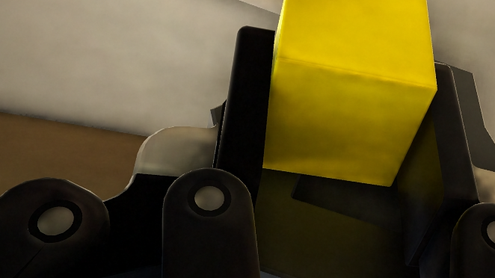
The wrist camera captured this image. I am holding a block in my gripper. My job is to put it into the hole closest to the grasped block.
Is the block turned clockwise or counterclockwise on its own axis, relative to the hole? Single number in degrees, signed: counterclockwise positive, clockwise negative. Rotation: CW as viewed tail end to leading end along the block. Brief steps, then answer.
Across its leading end, its midline runs from (260, 114) to (389, 138)
Matched to the hole, that would run from (263, 105) to (389, 148)
So it's rolled about 12° counterclockwise
So: +12
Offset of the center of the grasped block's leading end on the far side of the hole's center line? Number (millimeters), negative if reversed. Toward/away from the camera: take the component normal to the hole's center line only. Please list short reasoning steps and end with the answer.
Leading end at (326, 127), hole at (380, 166)
Gap along the axis ≈ 4.8 mm
Pushed straight in, it lands at (321, 141)
Its miss has a component of 1.5 px away from the camera
Scale that way ≈ 3.1 px/mm
Offset = 1.5 / 3.1 = 0.5 mm
So: +0.5
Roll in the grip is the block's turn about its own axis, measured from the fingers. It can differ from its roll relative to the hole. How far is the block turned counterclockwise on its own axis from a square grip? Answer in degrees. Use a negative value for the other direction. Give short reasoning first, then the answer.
Across its leading end, its midline runs from (260, 114) to (389, 138)
Square in the fingers, that would run from (260, 117) to (389, 136)
So it's rolled about 3° clockwise
So: -3
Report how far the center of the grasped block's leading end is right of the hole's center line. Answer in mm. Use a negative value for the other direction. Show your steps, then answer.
Leading end at (326, 127), hole at (380, 166)
Gap along the axis ≈ 4.8 mm
Pushed straight in, it lands at (321, 141)
Its miss has a component of 63.6 px left
Scale that way ≈ 4.39 px/mm
Offset = 63.6 / 4.39 = 14.5 mm
So: -14.5
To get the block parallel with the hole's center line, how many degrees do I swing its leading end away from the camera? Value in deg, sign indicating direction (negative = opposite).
-2
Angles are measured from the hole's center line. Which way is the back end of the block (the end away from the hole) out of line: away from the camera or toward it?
Toward it
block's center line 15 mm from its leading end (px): (342, 78)
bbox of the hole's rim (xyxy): [289, 96, 454, 248]
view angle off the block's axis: 45°
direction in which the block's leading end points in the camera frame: [-0.27, 0.71, 0.65]
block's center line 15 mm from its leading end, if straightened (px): (343, 77)
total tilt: 2°
